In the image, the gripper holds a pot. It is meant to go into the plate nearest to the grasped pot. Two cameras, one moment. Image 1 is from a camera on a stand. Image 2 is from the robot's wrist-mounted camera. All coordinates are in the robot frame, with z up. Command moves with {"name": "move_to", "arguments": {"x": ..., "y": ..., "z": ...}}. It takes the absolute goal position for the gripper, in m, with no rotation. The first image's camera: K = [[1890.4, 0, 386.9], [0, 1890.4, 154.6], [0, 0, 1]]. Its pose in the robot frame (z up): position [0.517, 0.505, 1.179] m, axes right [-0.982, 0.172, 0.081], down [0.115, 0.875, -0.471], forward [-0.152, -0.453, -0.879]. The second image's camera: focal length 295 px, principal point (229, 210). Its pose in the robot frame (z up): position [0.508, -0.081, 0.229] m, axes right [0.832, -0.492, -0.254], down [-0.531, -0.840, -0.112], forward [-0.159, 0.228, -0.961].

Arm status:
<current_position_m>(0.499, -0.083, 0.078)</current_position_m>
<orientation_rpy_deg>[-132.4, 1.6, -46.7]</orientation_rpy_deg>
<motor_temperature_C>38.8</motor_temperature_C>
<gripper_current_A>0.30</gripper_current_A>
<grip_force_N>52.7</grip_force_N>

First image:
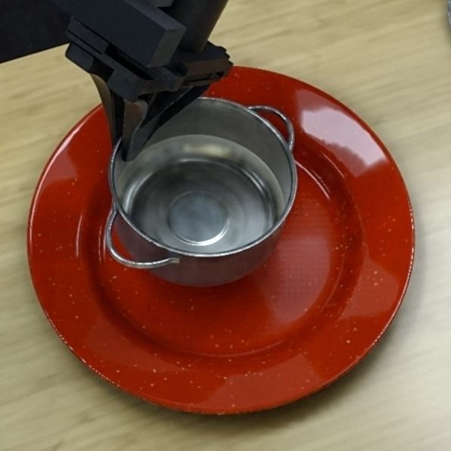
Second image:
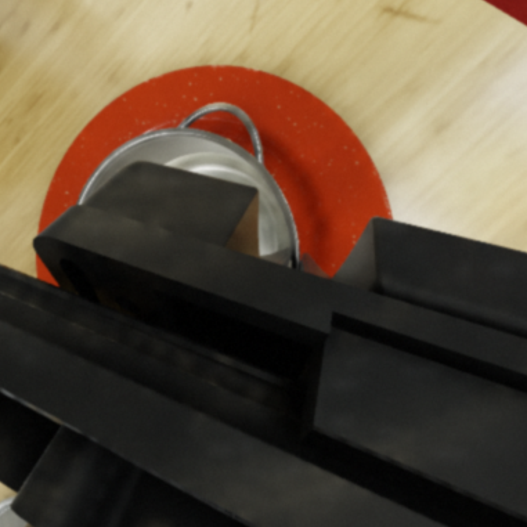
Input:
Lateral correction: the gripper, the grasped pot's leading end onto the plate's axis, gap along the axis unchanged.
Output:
{"name": "move_to", "arguments": {"x": 0.484, "y": -0.075, "z": 0.078}}

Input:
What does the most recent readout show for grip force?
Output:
52.7 N
